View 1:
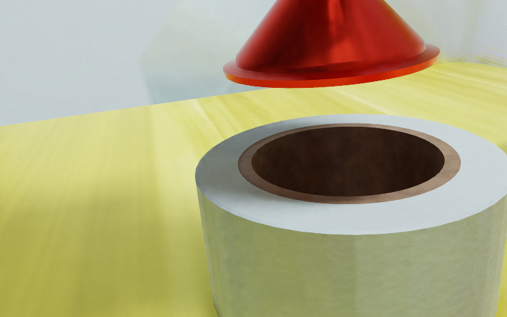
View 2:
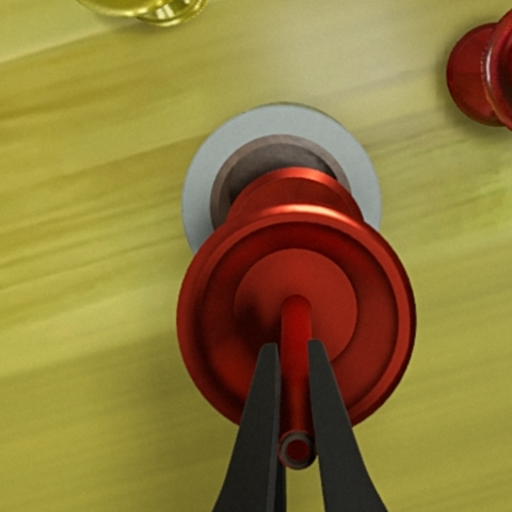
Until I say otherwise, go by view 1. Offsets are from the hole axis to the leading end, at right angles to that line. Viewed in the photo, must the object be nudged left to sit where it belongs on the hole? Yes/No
No

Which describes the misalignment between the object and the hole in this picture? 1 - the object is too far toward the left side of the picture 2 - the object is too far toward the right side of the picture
1

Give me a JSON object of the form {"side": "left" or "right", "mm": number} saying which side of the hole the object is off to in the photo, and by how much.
{"side": "left", "mm": 5}

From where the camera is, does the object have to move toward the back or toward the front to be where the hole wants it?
back

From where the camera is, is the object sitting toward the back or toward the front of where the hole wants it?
front
